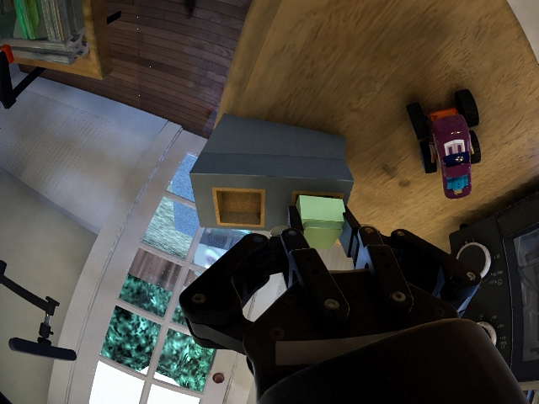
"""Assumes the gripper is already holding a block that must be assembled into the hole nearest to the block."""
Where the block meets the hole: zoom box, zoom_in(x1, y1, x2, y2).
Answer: zoom_in(250, 150, 360, 260)
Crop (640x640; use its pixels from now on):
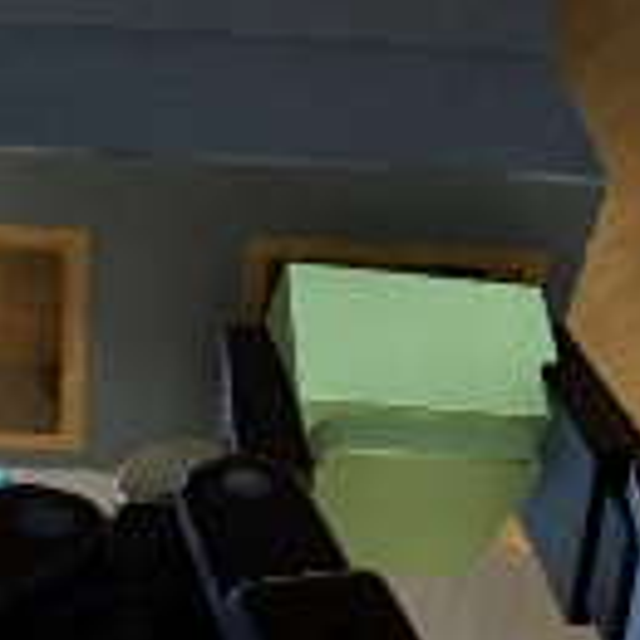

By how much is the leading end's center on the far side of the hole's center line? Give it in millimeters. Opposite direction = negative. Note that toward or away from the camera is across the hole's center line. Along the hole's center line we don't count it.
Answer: -5

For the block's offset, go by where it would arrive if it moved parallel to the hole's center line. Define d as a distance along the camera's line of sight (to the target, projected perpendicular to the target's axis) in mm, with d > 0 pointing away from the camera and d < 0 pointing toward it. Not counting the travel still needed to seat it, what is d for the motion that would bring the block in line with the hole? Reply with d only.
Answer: 5

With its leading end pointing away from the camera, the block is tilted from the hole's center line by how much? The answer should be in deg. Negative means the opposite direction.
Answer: -11

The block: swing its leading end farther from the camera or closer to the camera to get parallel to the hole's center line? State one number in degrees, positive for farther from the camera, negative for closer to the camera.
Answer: 11

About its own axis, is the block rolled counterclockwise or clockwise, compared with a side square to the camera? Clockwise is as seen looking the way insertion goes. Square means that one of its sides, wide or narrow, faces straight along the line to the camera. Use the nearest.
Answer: clockwise

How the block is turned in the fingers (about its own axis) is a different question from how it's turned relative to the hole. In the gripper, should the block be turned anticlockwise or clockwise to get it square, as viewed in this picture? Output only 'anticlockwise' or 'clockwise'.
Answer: anticlockwise

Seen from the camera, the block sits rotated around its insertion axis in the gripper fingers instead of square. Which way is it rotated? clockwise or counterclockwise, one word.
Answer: clockwise
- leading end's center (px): (380, 355)
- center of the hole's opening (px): (379, 360)
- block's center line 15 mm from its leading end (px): (394, 455)
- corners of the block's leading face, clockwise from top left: (286, 260), (541, 286), (457, 434), (230, 417)
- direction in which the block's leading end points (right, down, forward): [0.01, -0.77, 0.64]
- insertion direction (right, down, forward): [0.03, -0.63, 0.77]
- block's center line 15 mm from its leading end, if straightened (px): (395, 440)
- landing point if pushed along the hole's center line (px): (376, 333)
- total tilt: 11°
